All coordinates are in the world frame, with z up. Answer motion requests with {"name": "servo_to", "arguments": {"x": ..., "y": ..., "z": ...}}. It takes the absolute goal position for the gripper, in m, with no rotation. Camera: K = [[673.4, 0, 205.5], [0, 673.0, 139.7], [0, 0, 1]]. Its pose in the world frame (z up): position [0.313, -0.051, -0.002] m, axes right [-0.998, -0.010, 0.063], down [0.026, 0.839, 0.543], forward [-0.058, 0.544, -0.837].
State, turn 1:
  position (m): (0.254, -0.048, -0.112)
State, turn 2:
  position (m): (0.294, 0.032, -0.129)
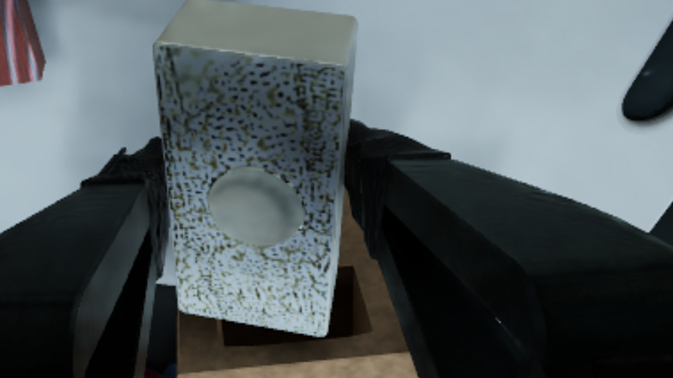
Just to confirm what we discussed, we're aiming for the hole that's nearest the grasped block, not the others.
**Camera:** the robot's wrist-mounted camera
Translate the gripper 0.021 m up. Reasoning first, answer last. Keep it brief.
Now at (0.294, 0.032, -0.129)
Move by (0.000, 0.000, 0.021)
x: 0.294 + 0.000 = 0.294
y: 0.032 + 0.000 = 0.032
z: -0.129 + 0.021 = -0.108
Answer: {"name": "servo_to", "arguments": {"x": 0.294, "y": 0.032, "z": -0.108}}
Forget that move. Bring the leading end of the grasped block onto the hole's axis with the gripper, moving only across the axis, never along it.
{"name": "servo_to", "arguments": {"x": 0.287, "y": 0.031, "z": -0.128}}
